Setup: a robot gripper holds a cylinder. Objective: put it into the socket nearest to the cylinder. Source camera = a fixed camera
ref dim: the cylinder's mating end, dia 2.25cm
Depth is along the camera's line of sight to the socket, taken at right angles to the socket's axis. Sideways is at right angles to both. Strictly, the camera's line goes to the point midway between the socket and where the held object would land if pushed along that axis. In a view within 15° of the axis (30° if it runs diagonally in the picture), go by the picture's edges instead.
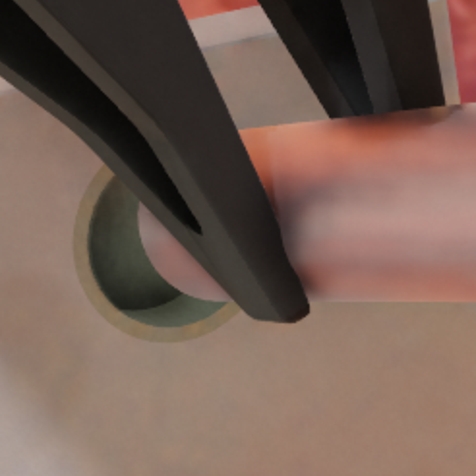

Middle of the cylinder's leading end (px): (218, 217)
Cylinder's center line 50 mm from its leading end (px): (346, 209)
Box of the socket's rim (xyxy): [87, 146, 258, 327]
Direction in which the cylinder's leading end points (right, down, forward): [-0.31, 0.02, 0.95]
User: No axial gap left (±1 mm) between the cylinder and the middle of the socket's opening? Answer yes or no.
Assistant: No
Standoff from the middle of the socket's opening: 24.7 mm
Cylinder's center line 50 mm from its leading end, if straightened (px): (371, 280)
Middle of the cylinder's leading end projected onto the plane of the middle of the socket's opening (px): (151, 189)
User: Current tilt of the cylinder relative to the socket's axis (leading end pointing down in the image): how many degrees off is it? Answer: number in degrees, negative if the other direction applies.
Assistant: 8
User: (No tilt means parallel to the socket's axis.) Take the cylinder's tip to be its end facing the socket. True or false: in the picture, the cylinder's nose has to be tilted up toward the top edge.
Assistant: True
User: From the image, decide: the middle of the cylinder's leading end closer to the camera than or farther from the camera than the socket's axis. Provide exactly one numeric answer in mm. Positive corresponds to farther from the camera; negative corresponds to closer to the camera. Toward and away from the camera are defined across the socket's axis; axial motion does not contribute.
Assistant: -5.9
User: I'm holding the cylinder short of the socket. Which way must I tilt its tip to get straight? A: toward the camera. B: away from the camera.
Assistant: A
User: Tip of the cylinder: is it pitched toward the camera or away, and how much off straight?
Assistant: Away, 7°
